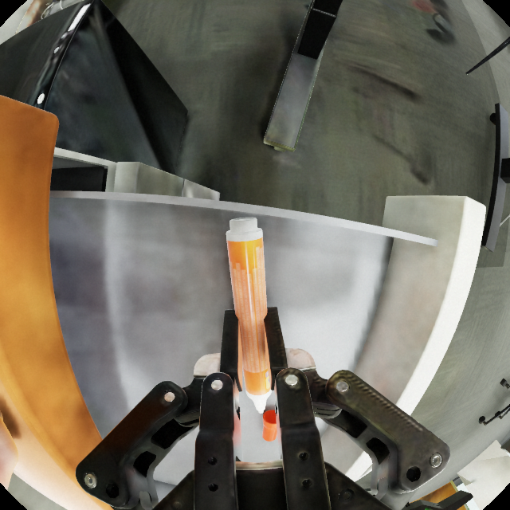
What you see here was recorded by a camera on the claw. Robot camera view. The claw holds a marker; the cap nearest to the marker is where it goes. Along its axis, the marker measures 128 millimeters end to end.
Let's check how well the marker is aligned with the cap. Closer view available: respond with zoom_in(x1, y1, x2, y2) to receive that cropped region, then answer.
zoom_in(200, 360, 300, 460)
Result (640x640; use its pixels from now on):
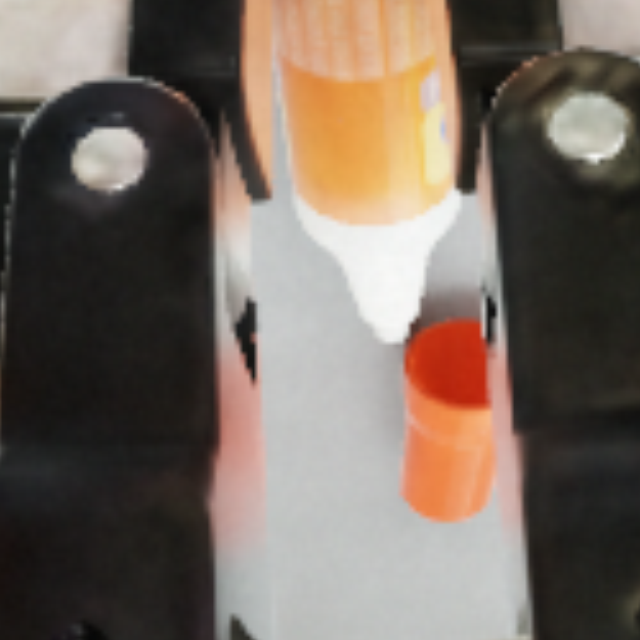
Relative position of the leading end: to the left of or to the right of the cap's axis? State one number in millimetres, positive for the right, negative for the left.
-8.7
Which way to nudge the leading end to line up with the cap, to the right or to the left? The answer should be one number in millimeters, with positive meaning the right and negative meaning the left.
+8.7
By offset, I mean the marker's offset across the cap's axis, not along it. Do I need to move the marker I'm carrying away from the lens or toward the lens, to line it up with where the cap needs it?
I need to move it away from the lens.
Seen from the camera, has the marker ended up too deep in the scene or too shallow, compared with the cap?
Too shallow
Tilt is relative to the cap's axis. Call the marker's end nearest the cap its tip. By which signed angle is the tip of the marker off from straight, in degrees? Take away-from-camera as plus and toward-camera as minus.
+5°
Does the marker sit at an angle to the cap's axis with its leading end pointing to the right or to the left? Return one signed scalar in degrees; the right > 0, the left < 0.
+7
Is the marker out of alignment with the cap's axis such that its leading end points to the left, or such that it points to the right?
right
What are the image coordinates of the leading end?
(392, 333)
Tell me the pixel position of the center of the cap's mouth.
(468, 363)
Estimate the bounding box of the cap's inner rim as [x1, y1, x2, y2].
[412, 324, 524, 405]
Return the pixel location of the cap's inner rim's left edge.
(411, 357)
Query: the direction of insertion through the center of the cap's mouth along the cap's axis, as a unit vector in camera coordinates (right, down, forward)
[-0.06, 0.98, 0.21]
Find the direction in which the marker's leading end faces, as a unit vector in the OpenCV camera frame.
[0.07, 0.96, 0.27]
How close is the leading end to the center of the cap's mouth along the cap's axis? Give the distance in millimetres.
10.2 mm
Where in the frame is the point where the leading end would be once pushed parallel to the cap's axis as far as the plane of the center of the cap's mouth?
(385, 388)
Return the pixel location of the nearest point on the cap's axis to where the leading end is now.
(477, 308)
